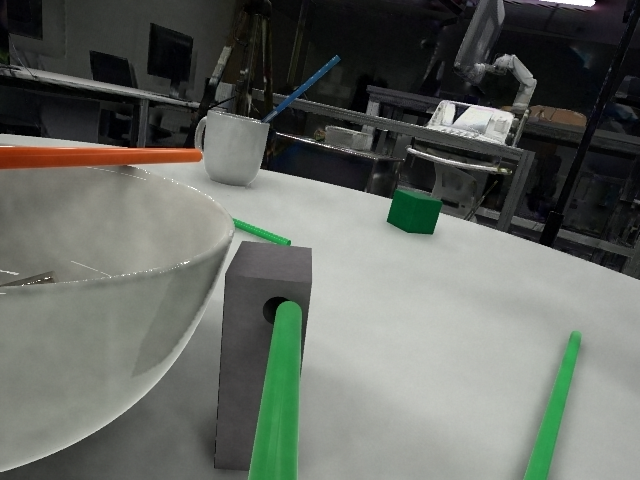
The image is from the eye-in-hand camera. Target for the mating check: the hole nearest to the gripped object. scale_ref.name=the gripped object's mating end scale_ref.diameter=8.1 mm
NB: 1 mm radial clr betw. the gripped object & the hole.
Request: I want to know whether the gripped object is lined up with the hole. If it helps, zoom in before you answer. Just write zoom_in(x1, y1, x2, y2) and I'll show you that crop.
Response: zoom_in(230, 270, 330, 370)
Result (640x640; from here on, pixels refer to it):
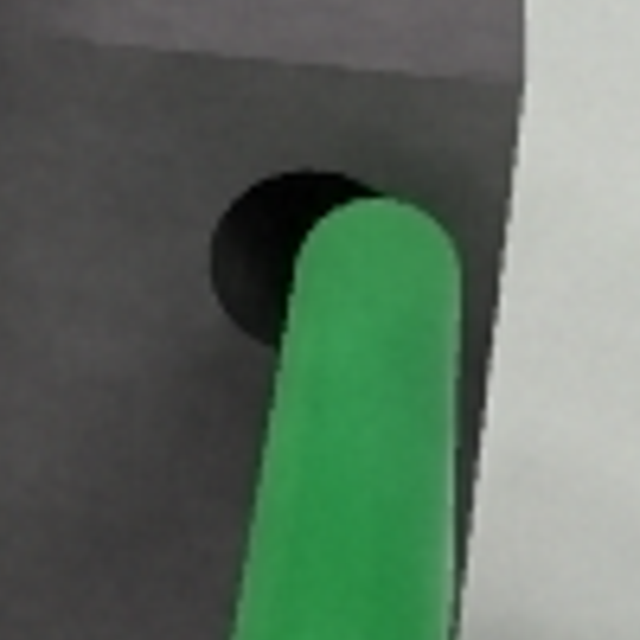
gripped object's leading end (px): (377, 274)
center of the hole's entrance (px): (311, 264)
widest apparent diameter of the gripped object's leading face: 164 px
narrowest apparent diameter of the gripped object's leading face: 151 px
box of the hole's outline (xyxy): [208, 169, 414, 356]
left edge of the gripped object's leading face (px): (295, 265)
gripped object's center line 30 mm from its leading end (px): (348, 593)
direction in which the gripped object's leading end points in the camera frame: [-0.03, -0.25, 0.97]

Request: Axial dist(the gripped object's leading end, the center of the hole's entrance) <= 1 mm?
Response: yes
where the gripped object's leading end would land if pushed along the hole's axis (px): (378, 269)

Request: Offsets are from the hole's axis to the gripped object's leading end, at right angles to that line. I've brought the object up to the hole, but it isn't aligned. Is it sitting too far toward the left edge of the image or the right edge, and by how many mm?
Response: The right edge, 3.3 mm

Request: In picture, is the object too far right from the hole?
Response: Yes

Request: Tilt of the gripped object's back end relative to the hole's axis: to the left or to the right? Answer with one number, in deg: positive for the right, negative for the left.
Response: 0

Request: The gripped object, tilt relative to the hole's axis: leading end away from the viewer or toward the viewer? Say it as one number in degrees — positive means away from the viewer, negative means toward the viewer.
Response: 3

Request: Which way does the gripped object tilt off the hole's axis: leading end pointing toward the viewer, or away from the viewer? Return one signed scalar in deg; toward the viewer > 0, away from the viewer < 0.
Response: -3
